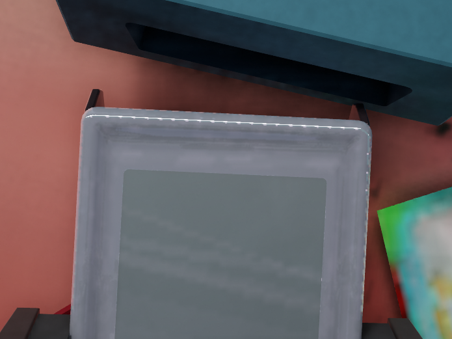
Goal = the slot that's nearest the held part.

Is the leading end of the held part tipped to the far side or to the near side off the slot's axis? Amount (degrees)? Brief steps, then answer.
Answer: If it were straight, the held part would be seen about 73° from end-on
It's seen about 91° from end-on
Its back end leans 91 - 73 = 18° to the far side, so its leading end points to the near side
Final answer: 18° to the near side
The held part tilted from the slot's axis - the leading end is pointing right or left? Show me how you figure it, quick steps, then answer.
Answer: Leading end at [229, 96]
30 mm back along its center line: [221, 240]
If it were straight, that would be at [196, 239]
The difference has a component of 24.9 px right
At about 4.95 px/mm, that's 24.9 / 4.95 = 5.0 mm
Its back end leans asin(5.0 / 30) = 10° that way, so its leading end points left
Final answer: Left
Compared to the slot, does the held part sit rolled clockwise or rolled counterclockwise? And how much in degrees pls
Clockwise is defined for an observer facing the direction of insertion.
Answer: 1° clockwise
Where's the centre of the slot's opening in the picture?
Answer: [266, 67]
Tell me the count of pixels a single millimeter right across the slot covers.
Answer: 4.8
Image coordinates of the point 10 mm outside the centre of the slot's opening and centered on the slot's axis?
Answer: [256, 112]
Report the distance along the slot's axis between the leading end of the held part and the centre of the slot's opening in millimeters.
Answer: 7.5 mm
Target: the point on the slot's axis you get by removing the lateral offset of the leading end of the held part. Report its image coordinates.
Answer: [259, 100]
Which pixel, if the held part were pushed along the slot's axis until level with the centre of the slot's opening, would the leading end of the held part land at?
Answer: [237, 63]
